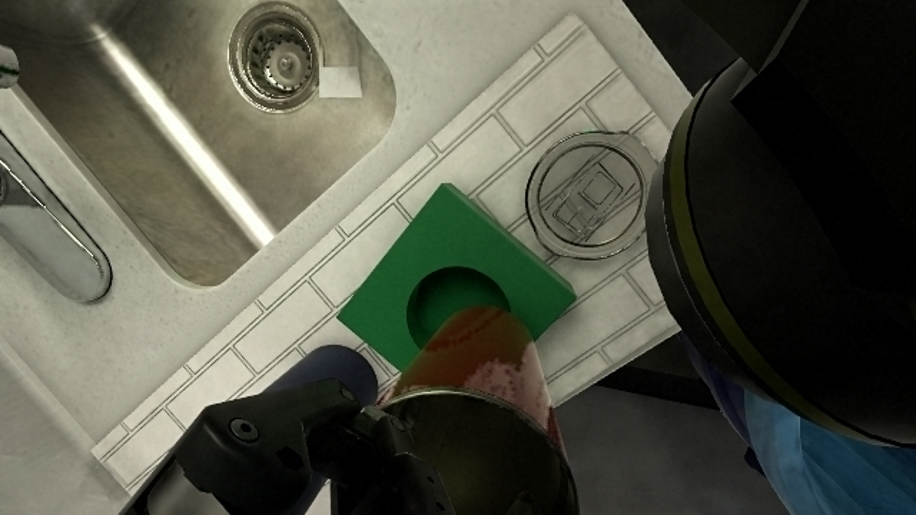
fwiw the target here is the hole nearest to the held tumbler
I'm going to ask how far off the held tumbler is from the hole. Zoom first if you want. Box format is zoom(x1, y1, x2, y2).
zoom(240, 165, 590, 515)
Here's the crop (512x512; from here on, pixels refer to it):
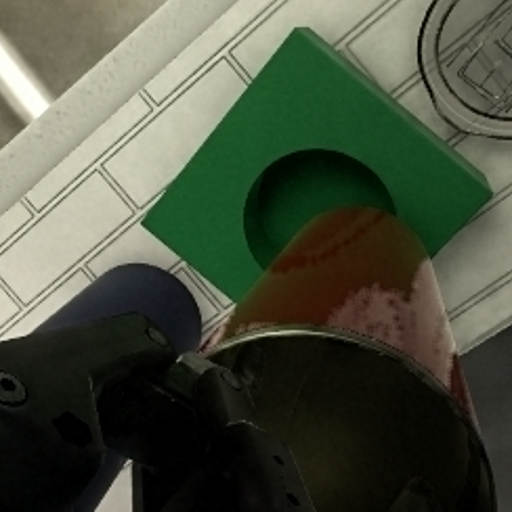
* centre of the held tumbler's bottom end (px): (357, 276)
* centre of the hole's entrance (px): (319, 224)
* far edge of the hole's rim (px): (298, 293)
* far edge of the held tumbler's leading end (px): (336, 341)
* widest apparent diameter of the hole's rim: 156 px
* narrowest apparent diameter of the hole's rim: 146 px
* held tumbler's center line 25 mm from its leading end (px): (352, 299)
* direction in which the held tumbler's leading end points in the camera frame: [0.14, -0.15, 0.98]
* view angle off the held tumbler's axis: 22°

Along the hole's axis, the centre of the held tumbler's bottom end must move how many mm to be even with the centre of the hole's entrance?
Can't tell exactly from this far: about 0 to 23 mm. A closer look would settle it.
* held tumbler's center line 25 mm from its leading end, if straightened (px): (352, 300)
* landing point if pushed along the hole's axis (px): (358, 270)

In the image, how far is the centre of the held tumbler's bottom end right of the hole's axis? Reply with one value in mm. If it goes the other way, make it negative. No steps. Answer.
24.5

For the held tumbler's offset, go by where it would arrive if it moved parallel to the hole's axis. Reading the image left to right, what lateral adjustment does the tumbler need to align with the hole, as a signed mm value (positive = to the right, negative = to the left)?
-24.5 mm

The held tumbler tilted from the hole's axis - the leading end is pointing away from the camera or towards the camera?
away

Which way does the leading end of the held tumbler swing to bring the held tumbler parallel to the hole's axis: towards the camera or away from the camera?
towards

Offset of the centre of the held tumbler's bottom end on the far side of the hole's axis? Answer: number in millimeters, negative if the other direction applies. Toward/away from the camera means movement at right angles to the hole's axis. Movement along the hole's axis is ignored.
15.6

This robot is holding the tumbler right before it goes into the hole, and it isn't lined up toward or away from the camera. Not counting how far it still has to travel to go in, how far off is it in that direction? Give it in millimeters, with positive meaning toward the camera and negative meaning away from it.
-15.6 mm
